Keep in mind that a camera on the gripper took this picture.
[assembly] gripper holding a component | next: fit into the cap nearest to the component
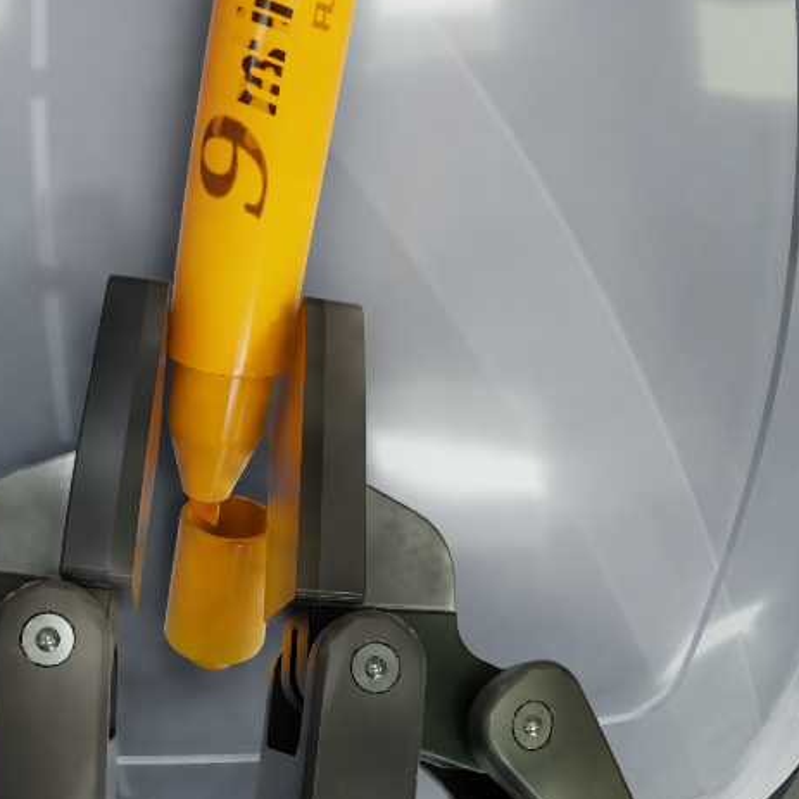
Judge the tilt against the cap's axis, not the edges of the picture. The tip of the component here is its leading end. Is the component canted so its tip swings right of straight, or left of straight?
Left
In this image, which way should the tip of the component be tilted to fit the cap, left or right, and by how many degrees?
Right, 2 degrees
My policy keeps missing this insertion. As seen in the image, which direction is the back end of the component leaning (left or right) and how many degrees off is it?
Right, 2 degrees
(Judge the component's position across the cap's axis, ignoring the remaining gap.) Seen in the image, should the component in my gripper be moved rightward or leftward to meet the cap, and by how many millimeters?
Rightward, 4 mm
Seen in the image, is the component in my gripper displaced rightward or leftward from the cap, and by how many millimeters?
Leftward, 4 mm
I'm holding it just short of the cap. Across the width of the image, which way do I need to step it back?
To the right.
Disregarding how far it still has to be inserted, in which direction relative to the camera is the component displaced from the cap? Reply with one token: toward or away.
toward
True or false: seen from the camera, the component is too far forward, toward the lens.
True
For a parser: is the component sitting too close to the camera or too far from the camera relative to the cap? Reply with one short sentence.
It is too close to the camera.
